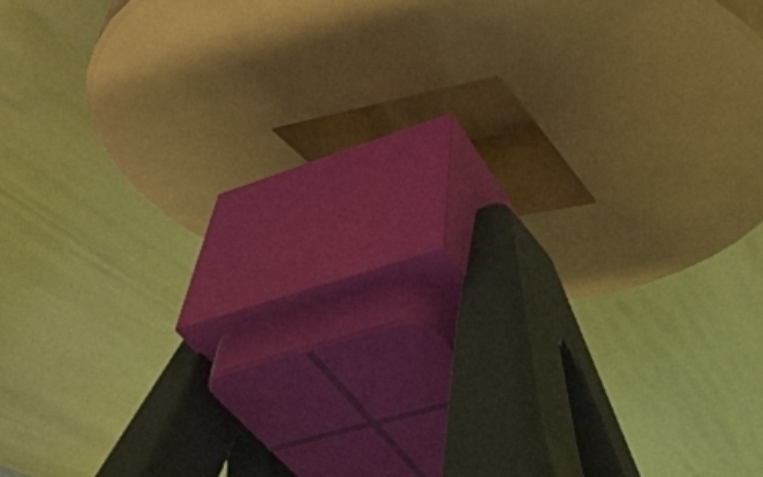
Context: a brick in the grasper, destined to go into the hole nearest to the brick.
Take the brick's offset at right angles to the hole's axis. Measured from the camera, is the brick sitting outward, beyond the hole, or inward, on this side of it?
Inward
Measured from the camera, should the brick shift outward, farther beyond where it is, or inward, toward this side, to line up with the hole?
Outward
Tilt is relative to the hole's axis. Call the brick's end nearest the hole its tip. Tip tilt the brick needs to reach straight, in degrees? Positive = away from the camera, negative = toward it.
-15°
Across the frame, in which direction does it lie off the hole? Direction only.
left
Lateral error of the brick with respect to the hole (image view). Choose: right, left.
Left
